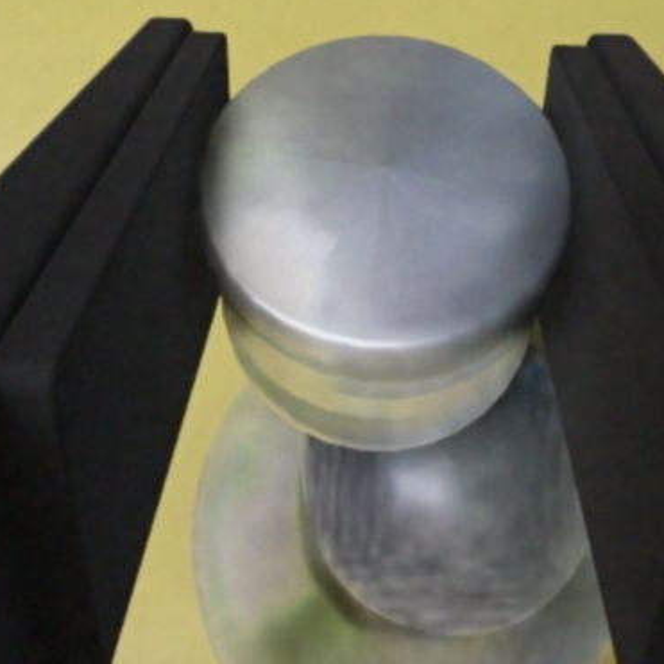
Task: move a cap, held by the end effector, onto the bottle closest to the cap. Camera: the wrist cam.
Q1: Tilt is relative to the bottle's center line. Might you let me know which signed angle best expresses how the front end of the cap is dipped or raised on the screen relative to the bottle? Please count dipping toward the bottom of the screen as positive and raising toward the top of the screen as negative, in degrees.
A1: +6.8°

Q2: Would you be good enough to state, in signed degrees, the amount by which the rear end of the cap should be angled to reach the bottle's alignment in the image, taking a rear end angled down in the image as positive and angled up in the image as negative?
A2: +6.8°

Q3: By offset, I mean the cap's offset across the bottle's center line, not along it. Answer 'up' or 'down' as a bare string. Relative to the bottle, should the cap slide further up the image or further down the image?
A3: down

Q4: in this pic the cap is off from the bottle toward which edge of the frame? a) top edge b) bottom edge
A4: a

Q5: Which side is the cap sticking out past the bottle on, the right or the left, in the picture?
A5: left

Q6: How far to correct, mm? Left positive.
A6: -7 mm
